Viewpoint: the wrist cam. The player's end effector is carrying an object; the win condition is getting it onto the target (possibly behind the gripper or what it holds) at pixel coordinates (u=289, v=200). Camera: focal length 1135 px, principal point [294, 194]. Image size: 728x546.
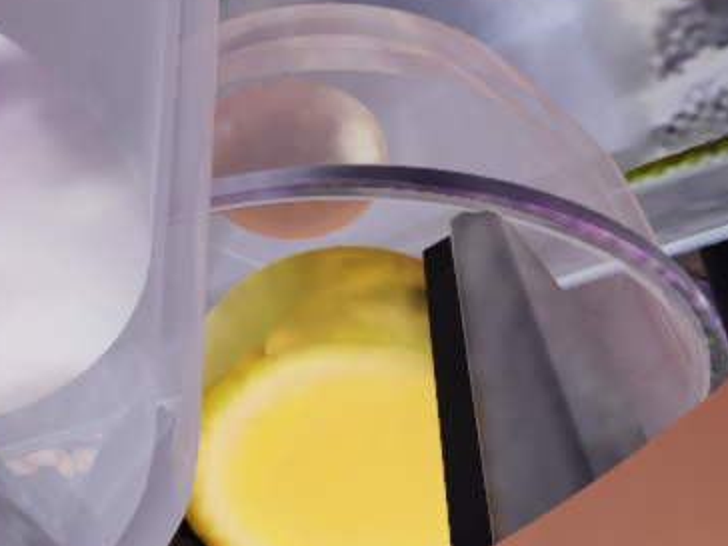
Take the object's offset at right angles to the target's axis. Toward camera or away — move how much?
9.0 mm away from the camera.

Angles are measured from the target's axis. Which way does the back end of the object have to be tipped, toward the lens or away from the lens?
Away from the lens

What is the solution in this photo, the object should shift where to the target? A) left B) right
A

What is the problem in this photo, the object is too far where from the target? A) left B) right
B
